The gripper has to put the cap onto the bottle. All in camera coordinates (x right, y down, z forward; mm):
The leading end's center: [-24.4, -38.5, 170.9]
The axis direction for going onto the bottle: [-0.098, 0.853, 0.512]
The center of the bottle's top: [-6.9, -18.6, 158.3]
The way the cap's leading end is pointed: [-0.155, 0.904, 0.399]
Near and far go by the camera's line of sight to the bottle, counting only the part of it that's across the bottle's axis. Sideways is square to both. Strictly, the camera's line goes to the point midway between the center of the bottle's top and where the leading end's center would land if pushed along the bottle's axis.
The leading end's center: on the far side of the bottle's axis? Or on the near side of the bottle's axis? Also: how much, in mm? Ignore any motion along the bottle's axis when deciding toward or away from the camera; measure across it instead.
Far side, 22.2 mm

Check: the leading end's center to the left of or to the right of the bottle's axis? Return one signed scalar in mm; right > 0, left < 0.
-17.2

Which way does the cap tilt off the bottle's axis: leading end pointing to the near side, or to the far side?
Near side

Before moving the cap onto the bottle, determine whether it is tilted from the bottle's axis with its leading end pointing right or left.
Left
